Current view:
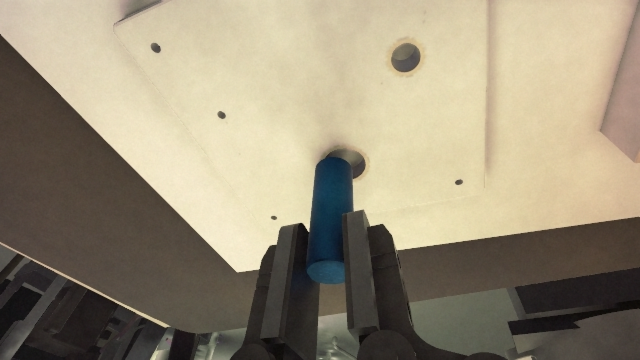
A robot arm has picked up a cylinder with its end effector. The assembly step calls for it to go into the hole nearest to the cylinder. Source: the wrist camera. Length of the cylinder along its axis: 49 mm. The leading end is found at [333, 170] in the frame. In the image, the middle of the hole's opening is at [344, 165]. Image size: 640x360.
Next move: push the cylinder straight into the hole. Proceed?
No. Shift the cylinder 4.4 mm to the right and 2.3 mm toward the viewer. Then push it straight in.

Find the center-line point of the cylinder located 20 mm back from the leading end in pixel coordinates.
[332, 204]

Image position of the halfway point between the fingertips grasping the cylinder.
[330, 251]

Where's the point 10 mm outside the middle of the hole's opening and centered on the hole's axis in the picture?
[344, 181]

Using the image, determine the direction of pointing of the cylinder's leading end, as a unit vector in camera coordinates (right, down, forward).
[0.05, -0.68, 0.73]

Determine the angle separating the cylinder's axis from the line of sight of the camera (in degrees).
41°

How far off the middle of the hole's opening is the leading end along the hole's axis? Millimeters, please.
0.6 mm

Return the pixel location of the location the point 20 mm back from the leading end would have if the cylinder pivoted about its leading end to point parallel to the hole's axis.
[331, 204]

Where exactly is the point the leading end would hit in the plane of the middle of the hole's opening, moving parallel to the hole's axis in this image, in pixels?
[333, 169]

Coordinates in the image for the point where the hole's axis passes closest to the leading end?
[344, 166]
